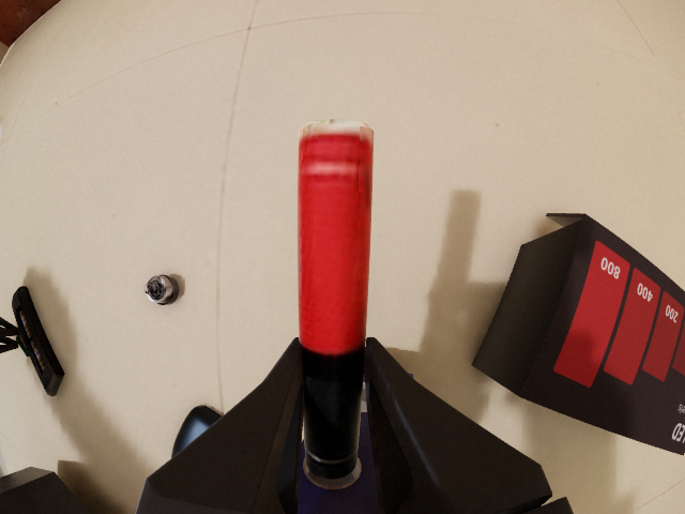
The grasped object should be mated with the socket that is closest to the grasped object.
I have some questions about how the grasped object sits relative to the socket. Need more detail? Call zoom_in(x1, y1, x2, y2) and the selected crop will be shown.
zoom_in(200, 234, 480, 514)
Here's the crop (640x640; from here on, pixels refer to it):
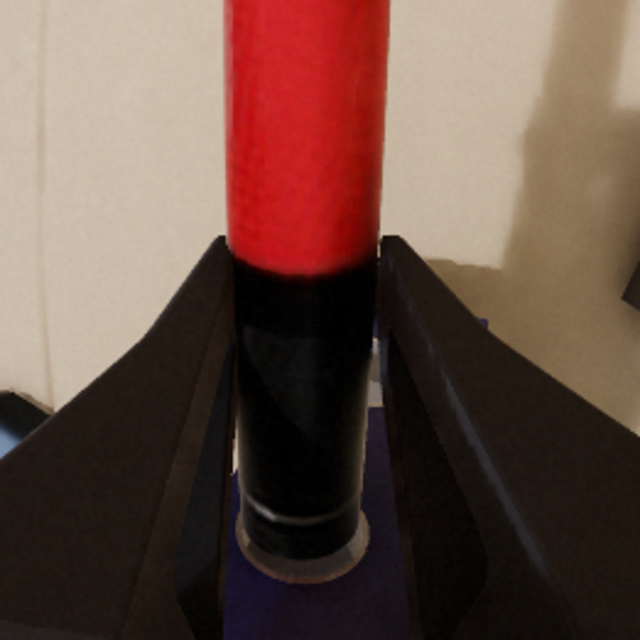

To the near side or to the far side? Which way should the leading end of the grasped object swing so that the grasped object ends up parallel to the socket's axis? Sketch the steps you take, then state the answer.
If it were straight, the grasped object would be seen about 35° from end-on
It's seen about 40° from end-on
Its tail end leans 40 - 35 = 5° to the far side, so its leading end points to the near side
So: Far side

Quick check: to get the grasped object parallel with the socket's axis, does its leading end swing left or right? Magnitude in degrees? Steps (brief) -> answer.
Leading end at (300, 521)
50 mm back along its center line: (301, 320)
If it were straight, that would be at (320, 336)
The difference has a component of 21.0 px left
At about 6.51 px/mm, that's 21.0 / 6.51 = 3.2 mm
Its tail end leans asin(3.2 / 50) = 4° that way, so its leading end points right
So: Left, 4°
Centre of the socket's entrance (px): (302, 529)
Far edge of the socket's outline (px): (307, 485)
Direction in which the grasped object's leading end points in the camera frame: [-0.02, 0.98, 0.22]
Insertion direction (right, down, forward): [-0.08, 0.95, 0.30]
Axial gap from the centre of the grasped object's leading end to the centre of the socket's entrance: 2.8 mm
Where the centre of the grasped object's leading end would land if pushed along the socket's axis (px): (299, 529)
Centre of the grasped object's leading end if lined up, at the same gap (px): (303, 522)
